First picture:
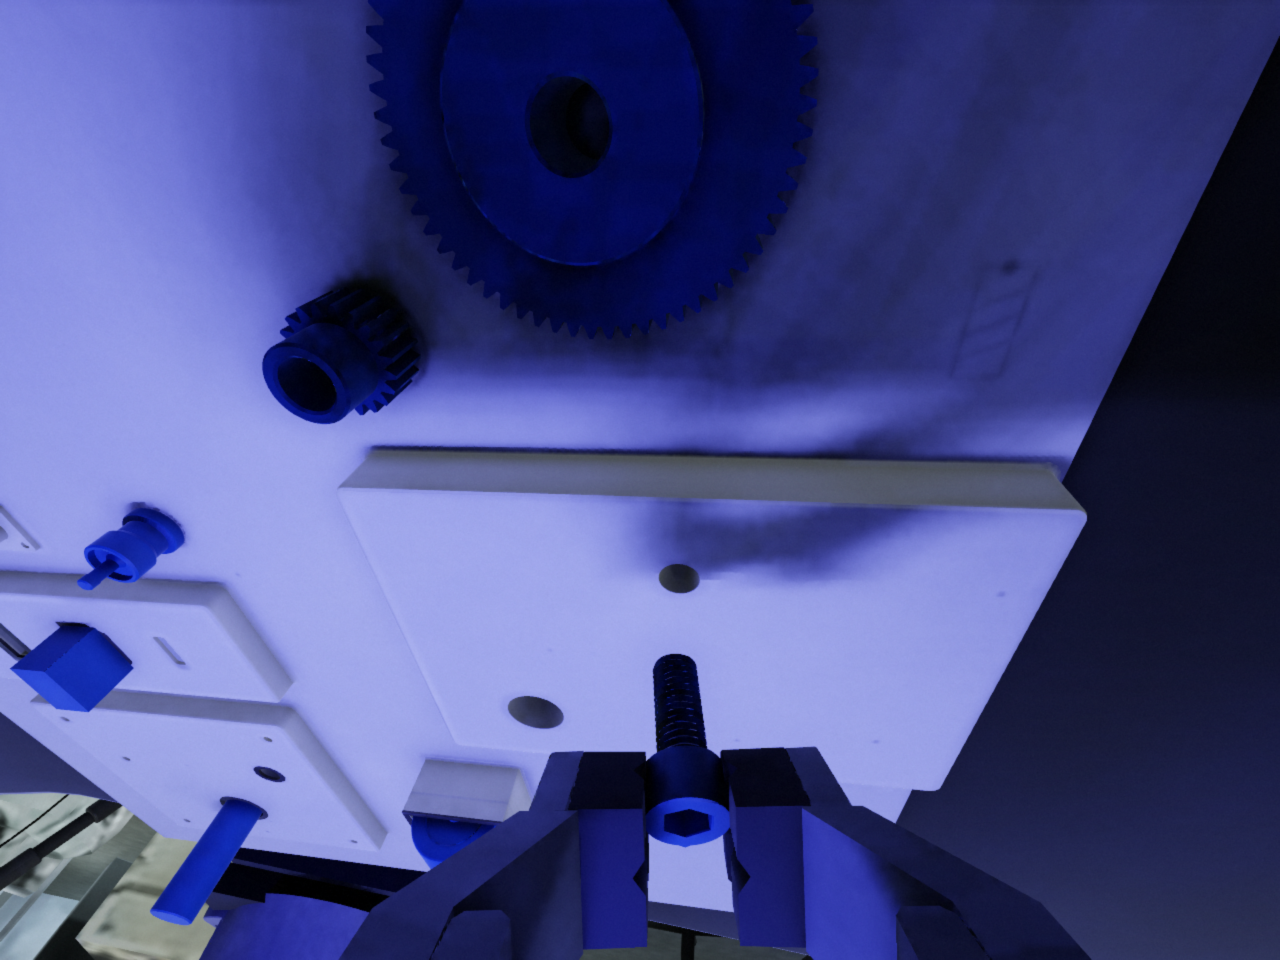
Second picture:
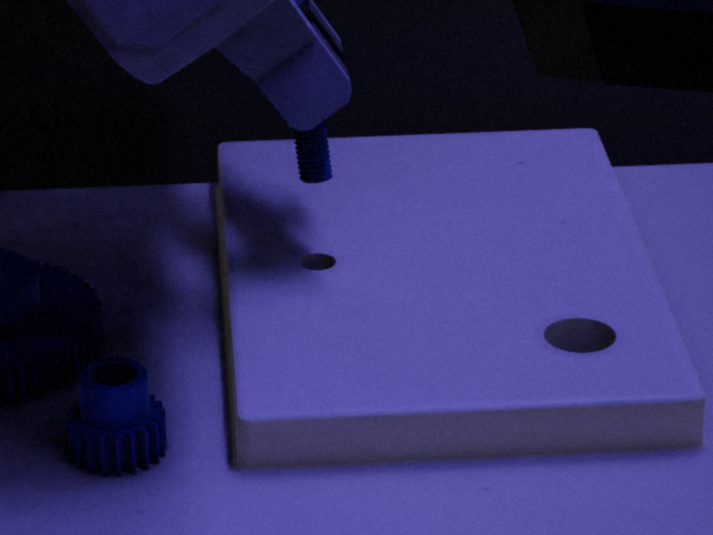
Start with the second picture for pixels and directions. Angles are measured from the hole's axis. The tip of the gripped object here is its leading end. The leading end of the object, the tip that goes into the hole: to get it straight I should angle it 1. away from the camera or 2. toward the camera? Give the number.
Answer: 1
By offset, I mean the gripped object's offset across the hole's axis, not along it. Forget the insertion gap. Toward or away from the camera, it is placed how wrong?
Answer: Too far away from the camera
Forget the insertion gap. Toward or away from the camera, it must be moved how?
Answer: Toward the camera
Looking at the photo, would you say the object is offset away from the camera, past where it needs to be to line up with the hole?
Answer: Yes
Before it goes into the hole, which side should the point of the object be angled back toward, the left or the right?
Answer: It should be angled back toward the left.
